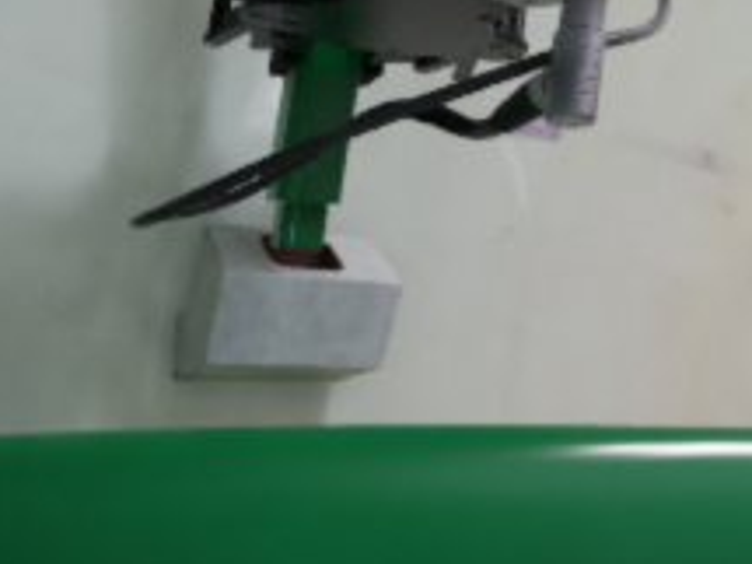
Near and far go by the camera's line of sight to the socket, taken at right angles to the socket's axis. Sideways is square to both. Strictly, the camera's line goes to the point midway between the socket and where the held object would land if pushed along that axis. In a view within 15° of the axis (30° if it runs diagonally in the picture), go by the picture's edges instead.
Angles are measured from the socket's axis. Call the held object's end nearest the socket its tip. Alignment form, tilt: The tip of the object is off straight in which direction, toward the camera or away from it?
The tip is off straight by 18° toward the camera.
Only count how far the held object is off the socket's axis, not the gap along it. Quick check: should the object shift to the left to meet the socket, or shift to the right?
It should shift to the right.
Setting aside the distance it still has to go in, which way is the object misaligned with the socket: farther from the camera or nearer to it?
Nearer
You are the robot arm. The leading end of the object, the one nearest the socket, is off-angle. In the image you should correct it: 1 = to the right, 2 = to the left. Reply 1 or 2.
2
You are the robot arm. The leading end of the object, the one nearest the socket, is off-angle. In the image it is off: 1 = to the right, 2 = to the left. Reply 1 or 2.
1
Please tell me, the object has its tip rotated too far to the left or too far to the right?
Too far to the right.
